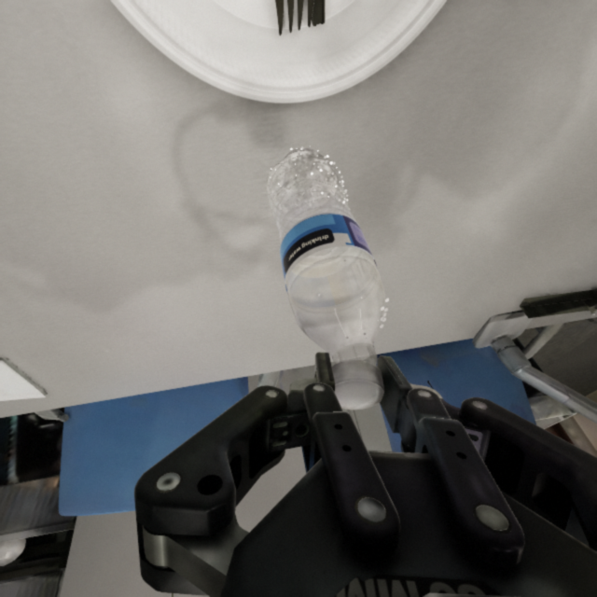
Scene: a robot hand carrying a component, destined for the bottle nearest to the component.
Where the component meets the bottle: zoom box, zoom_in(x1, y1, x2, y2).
zoom_in(310, 330, 430, 450)
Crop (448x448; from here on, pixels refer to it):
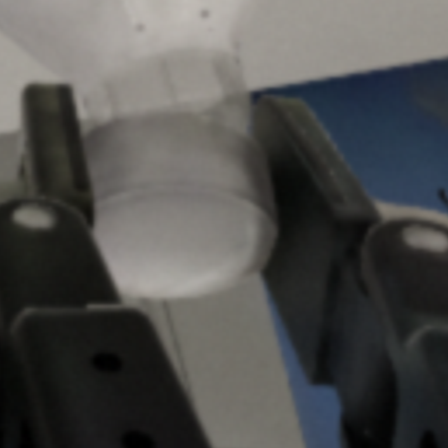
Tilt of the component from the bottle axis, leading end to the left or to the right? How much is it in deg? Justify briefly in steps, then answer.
Leading end at (161, 170)
10 mm back along its center line: (167, 234)
If it were straight, that would be at (180, 239)
The difference has a component of 10.9 px to the left
At about 7.37 px/mm, that's 10.9 / 7.37 = 1.5 mm
Its tail end leans asin(1.5 / 10) = 9° that way, so its leading end points to the right
=> 9 degrees right
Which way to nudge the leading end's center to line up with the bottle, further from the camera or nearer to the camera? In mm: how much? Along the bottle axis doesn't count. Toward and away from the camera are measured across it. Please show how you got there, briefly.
Leading end at (161, 170), bottle at (179, 143)
Gap along the axis ≈ 5.3 mm
Pushed straight on, it lands at (151, 136)
Its miss has a component of 13.9 px nearer to the camera
Scale that way ≈ 2.72 px/mm
Offset = 13.9 / 2.72 = 5.1 mm
=> 5.1 mm further
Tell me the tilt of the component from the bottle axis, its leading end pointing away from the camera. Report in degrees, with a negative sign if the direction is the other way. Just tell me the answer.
+12
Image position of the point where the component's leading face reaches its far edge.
(174, 225)
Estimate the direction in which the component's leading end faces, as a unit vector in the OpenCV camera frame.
[0.04, -0.68, 0.73]
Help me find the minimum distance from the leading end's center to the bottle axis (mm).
6.2
